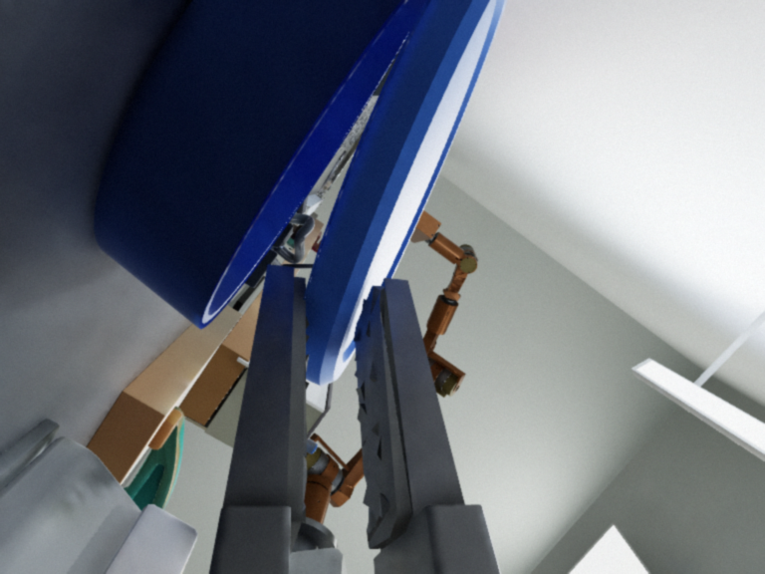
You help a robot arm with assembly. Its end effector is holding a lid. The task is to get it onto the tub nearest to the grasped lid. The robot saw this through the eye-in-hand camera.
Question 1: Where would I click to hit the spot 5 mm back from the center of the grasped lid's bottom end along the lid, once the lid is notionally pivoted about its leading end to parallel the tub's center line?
(405, 188)

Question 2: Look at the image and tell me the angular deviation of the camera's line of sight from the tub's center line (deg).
86

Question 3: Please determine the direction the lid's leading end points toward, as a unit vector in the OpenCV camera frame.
[-0.91, -0.41, 0.04]

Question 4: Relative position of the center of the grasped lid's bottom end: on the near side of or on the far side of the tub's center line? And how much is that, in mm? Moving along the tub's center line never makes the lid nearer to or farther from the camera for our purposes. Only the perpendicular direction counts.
Can't tell exactly from this view: probably between 5 mm to the near side and 9 mm to the far side. A closer look or another angle would help.

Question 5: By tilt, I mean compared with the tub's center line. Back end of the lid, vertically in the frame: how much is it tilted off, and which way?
12°, up

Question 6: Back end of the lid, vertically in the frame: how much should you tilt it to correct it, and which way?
12°, down

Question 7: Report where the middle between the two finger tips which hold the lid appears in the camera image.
(331, 305)

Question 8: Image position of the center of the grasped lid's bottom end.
(388, 175)

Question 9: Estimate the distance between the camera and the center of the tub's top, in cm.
12.1 cm

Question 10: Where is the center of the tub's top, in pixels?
(319, 159)

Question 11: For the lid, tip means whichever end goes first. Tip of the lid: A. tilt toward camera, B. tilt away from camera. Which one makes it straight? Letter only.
A

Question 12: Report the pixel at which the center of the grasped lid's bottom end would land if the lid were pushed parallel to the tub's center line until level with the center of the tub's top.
(333, 136)

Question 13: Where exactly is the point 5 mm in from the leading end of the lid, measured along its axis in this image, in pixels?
(407, 184)

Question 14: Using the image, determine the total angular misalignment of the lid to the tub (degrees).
16
